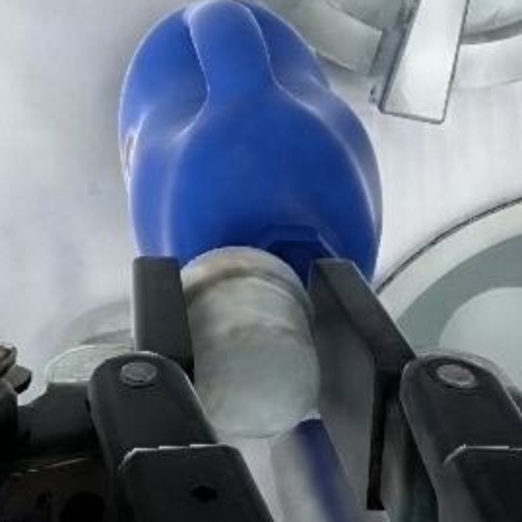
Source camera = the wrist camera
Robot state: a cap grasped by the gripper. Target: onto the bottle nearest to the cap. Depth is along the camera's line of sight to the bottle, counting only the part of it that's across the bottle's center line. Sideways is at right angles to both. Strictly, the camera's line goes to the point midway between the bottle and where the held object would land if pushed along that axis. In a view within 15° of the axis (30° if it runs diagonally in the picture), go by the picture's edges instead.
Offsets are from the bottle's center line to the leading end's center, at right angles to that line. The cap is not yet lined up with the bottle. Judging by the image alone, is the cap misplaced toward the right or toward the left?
Toward the left
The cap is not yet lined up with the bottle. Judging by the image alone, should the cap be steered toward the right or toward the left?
Toward the right
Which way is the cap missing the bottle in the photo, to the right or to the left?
It's missing it to the left.
